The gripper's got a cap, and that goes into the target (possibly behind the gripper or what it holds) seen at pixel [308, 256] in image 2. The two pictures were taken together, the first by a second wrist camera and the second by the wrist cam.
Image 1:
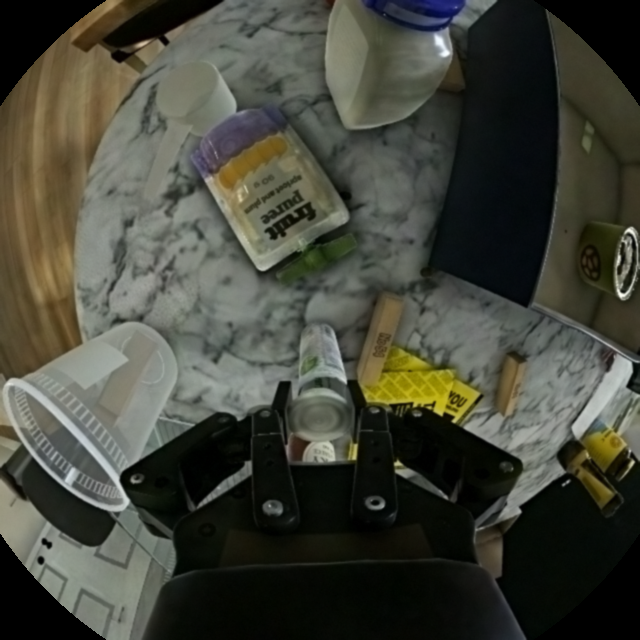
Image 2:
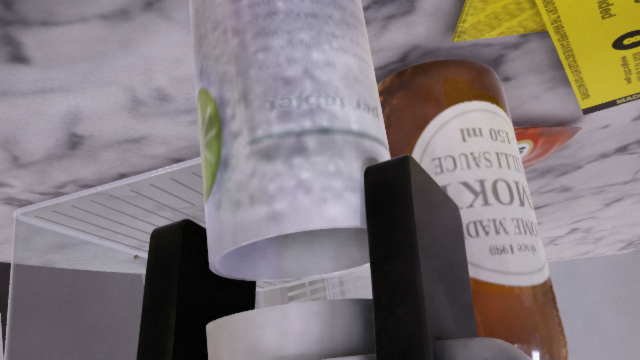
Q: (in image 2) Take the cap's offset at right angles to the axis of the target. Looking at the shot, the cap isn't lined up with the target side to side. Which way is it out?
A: Left

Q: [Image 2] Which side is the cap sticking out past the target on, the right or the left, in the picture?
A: left

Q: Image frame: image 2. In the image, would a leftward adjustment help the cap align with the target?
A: No

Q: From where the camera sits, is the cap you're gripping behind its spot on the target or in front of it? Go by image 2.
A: Behind

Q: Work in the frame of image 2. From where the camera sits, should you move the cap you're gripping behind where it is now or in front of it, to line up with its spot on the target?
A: In front

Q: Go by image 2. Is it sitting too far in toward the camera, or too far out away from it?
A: Too far out away from it

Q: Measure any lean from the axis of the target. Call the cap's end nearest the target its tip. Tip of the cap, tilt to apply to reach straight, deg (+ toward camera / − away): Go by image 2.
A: -2°

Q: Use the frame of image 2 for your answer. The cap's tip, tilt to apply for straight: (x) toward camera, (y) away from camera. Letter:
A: y
